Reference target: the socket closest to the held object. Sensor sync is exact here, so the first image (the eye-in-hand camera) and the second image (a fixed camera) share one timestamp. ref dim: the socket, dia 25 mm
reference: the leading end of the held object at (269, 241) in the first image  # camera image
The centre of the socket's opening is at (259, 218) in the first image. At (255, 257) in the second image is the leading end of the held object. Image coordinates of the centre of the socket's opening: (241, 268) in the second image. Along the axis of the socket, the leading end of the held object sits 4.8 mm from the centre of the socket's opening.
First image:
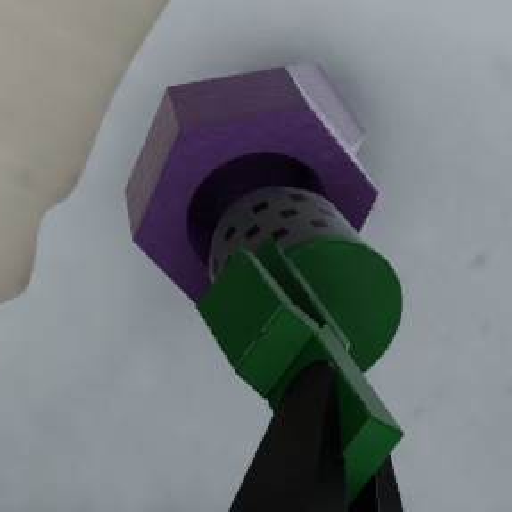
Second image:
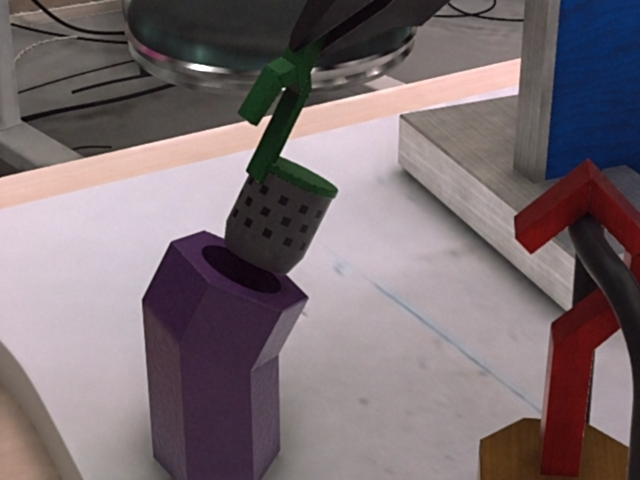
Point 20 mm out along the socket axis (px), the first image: (282, 279)
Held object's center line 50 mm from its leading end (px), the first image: (384, 405)
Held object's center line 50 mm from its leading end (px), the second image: (334, 97)
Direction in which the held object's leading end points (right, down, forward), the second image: [-0.44, 0.88, 0.17]
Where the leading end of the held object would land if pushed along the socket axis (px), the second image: (248, 272)
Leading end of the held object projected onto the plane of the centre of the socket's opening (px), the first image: (264, 227)
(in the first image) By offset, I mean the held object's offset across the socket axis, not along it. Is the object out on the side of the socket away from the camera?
Yes
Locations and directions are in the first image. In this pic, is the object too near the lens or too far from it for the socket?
Too far
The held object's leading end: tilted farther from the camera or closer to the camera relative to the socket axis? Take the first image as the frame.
Farther
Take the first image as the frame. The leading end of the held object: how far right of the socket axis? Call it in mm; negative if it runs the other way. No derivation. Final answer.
0.3
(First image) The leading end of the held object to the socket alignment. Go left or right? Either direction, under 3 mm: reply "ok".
ok
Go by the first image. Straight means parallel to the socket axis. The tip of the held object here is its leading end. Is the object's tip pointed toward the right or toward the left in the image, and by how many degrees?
Toward the left, 7°
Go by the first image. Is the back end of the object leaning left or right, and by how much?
Right, 7°
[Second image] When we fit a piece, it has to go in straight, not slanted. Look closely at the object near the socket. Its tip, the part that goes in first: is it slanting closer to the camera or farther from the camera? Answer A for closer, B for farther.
A
